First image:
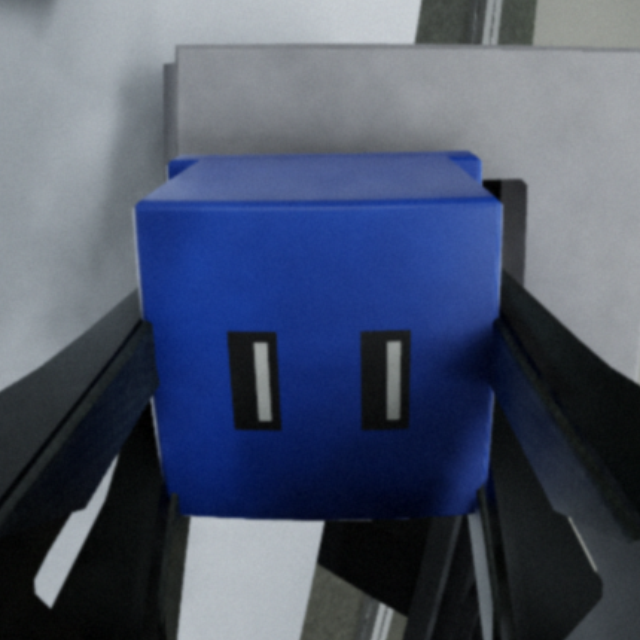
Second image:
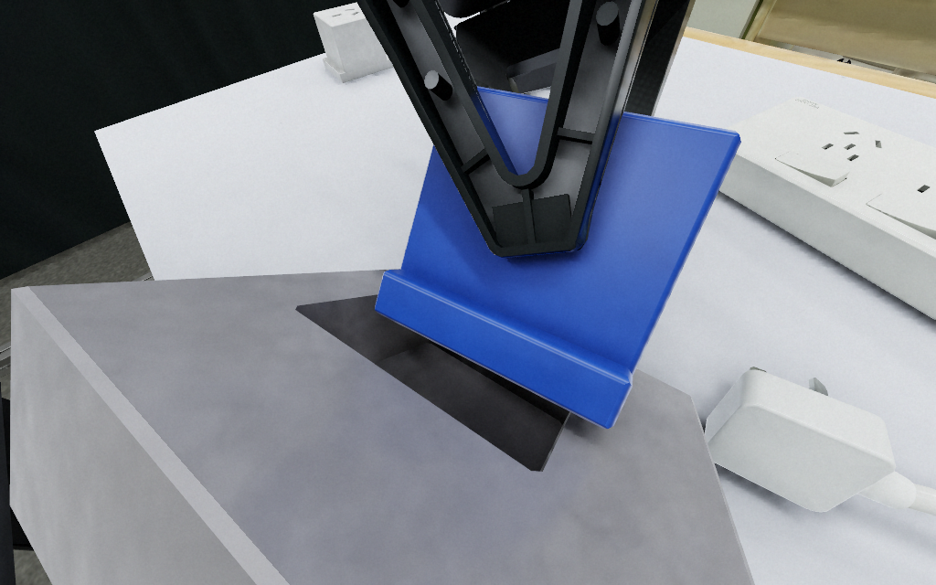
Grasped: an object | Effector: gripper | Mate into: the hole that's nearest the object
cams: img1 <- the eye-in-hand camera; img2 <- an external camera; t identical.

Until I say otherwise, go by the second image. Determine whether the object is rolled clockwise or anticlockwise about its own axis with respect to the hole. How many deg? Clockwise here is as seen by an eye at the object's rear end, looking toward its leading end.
Anticlockwise, 1°
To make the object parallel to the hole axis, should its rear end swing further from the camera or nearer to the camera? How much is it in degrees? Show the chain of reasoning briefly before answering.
If it were straight, the object would be seen about 72° from end-on
It's seen about 73° from end-on
Its rear end leans 73 - 72 = 1° further from the camera, so its leading end points nearer to the camera
Final answer: Nearer, 1°
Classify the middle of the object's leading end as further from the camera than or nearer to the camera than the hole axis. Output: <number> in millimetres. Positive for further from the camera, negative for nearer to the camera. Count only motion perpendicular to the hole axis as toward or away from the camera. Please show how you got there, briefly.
The second image: leading end at (520, 333), hole at (475, 338)
The first image: leading end at (326, 275), hole at (380, 304)
Let g be the gap along the axis, d the offset away from the second image's camera, and s the offset to the right in the second image
s ≈ 9.0 mm
In the second image it looks 5.1 mm out along the axis: 0.93 g + 0.37 d - 0.02 s = 5.1
In the first image it looks -8.6 mm across the axis (right is positive): -1.0 d - 0.05 s = -8.6
Solving: g = 2.4 mm, d = 8.2 mm
Final answer: +8.2
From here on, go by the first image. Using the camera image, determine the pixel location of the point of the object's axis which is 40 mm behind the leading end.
(320, 369)
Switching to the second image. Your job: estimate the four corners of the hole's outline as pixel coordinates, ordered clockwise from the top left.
(290, 306), (449, 284), (596, 359), (540, 477)
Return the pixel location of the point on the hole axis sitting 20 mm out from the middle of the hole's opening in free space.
(509, 253)
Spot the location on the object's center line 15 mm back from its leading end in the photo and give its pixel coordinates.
(542, 274)
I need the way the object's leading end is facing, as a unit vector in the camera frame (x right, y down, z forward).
[-0.29, 0.93, 0.24]
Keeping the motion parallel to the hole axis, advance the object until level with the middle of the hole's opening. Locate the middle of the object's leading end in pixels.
(516, 342)
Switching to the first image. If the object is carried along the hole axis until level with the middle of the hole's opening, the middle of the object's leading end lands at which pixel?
(326, 272)
